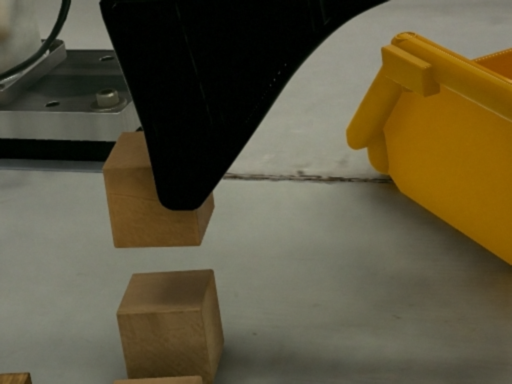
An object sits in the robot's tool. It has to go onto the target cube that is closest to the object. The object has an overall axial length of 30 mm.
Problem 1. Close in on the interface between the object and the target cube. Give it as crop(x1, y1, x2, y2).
crop(90, 140, 310, 360)
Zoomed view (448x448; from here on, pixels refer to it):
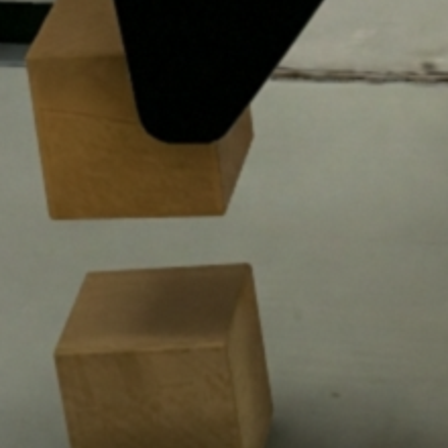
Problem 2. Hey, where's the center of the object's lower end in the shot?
(153,179)
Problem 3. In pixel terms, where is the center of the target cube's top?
(153,305)
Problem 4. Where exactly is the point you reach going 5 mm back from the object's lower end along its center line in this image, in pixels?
(150,152)
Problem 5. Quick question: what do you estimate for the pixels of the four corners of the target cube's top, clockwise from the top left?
(85,269), (253,260), (226,343), (50,352)
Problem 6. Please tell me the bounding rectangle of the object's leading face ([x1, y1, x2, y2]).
[48, 138, 255, 222]
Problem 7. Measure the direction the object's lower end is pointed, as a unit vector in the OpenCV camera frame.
[0.10, 0.90, 0.42]
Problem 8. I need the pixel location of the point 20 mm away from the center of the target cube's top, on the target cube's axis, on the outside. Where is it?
(136,199)
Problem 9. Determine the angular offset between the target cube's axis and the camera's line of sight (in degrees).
64
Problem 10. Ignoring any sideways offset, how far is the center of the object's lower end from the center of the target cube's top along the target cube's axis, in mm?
23.2 mm
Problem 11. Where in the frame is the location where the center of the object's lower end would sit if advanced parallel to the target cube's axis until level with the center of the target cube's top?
(173,302)
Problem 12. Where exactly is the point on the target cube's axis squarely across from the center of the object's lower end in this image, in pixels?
(133,182)
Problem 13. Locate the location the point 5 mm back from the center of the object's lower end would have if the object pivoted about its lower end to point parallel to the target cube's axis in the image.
(149,152)
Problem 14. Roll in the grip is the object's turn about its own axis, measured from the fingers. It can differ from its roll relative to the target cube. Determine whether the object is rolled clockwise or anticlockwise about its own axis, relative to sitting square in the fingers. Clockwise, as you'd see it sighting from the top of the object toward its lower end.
anticlockwise
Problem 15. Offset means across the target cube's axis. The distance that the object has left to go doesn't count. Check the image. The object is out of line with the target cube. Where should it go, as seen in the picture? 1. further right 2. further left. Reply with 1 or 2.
2
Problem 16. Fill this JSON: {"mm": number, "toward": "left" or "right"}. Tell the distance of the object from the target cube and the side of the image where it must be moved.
{"mm": 3.5, "toward": "left"}
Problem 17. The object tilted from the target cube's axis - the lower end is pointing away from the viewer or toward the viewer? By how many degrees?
1° away
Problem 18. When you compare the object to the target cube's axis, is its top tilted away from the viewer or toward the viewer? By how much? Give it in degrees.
1° toward
